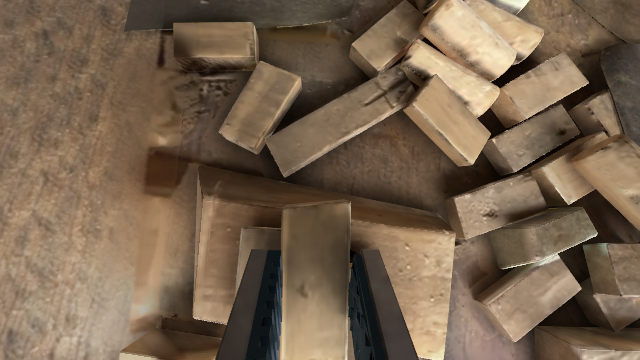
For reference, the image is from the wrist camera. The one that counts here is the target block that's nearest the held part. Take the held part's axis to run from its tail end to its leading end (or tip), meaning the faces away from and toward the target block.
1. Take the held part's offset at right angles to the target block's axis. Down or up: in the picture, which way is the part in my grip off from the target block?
up

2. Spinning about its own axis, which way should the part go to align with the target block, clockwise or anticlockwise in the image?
It should go clockwise.

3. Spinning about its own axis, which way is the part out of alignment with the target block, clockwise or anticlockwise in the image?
It's out anticlockwise.

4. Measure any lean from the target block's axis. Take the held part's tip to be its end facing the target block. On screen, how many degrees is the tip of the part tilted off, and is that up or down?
9°, up

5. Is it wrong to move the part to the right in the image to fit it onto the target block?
Yes
